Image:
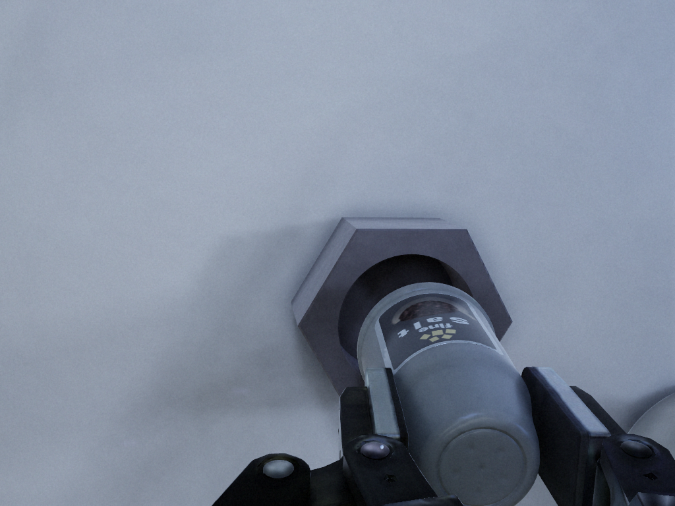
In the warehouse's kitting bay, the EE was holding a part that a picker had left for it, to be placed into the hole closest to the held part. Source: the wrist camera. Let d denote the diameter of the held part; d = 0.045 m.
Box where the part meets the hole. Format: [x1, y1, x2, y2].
[280, 170, 590, 480]
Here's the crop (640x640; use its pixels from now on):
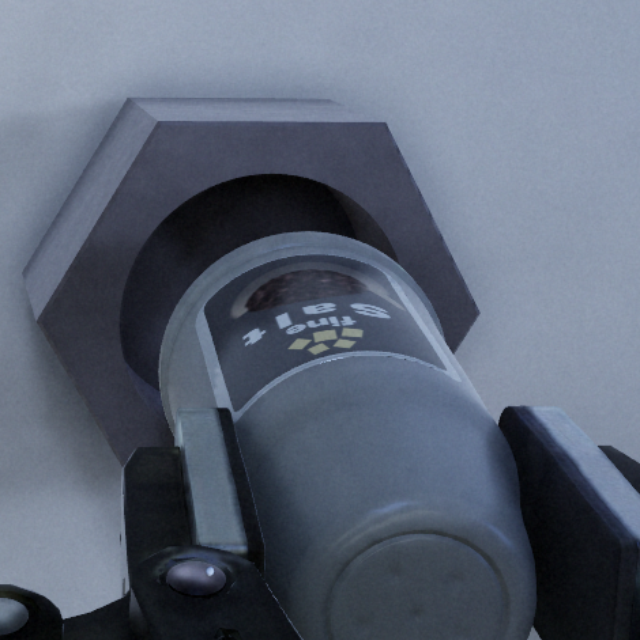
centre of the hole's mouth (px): (265, 318)
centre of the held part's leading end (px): (299, 364)
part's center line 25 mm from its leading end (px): (329, 431)
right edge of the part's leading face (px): (438, 363)
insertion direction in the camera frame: [-0.15, -0.18, 0.97]
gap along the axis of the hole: 14 mm
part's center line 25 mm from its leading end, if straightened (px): (349, 421)
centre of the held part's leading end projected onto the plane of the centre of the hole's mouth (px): (276, 338)
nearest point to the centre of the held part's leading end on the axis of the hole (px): (287, 342)
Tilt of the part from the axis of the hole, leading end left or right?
right
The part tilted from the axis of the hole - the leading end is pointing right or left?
right
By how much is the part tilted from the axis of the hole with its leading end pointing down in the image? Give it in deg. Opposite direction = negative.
-3.0
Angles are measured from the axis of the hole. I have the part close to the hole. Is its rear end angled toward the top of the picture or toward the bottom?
Bottom
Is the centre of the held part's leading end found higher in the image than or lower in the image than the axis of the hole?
lower
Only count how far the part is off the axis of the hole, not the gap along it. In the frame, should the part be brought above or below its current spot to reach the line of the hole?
Above
